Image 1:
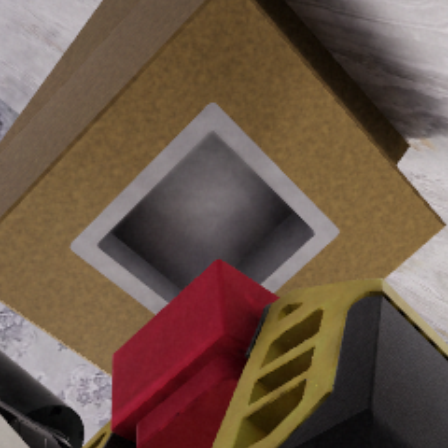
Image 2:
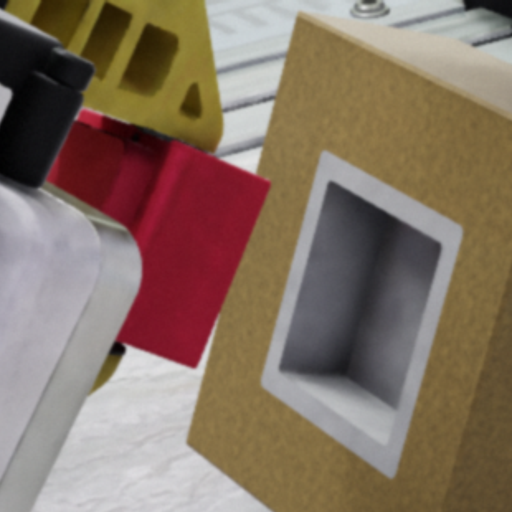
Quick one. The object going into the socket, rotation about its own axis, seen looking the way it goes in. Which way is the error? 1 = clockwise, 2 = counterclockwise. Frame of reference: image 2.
2
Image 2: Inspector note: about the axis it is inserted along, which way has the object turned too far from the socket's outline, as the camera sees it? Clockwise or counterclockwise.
counterclockwise
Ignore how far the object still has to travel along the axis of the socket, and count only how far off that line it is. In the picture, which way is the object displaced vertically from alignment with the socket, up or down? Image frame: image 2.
Up
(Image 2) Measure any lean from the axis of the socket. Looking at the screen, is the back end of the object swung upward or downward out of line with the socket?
upward
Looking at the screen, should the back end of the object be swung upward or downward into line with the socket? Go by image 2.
downward
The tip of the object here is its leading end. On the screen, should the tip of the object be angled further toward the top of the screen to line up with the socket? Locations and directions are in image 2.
Yes
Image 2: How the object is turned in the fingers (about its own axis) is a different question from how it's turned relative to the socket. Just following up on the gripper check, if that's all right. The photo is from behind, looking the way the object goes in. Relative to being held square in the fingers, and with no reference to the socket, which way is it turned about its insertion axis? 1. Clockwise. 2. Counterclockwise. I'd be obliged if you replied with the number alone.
2
